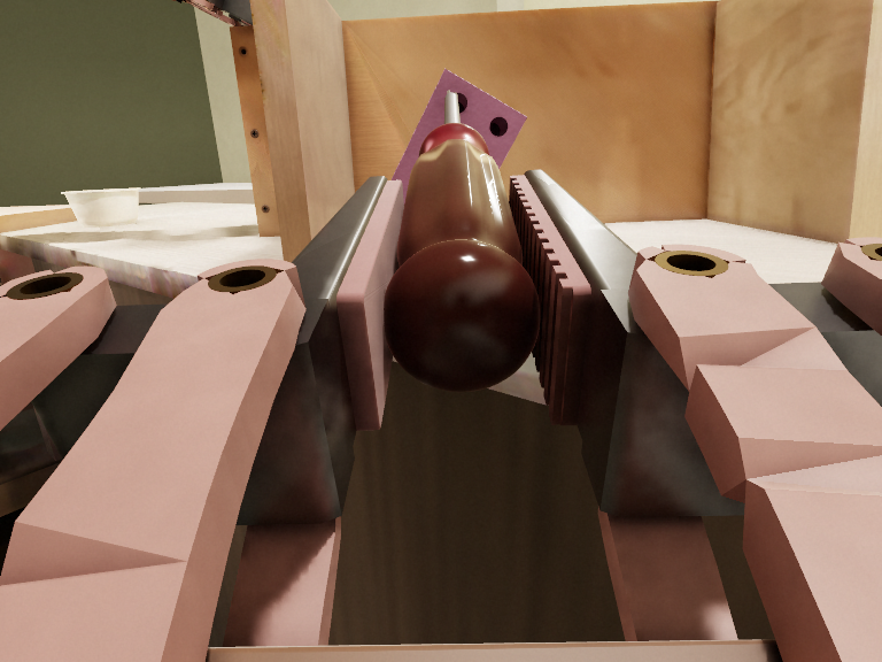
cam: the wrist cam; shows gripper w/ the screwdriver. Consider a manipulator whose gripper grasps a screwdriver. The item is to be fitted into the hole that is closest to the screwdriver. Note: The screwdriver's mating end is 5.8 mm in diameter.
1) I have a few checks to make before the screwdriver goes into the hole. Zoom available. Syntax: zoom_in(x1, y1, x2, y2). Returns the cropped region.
zoom_in(390, 0, 510, 120)
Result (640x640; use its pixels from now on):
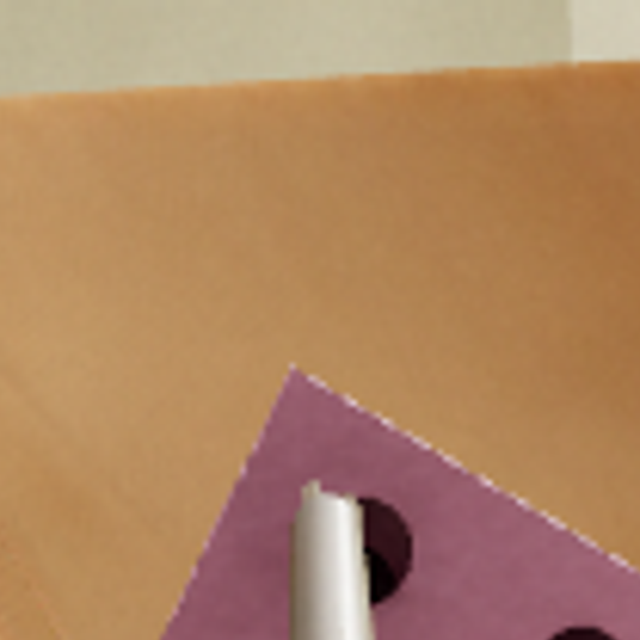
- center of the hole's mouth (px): [363, 551]
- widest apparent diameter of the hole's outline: 108 px
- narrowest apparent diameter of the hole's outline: 98 px
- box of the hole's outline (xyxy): [314, 497, 412, 604]
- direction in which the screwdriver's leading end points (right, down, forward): [0.01, -0.56, 0.83]
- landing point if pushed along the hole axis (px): [323, 533]
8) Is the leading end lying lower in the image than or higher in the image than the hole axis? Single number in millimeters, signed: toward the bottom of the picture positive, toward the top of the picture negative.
-1.5
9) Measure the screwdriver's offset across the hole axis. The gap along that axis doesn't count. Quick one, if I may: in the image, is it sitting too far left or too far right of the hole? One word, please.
left
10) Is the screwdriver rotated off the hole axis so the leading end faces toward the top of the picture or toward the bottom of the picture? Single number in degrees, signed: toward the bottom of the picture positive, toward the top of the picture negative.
-16
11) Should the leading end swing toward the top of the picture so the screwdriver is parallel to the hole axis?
no
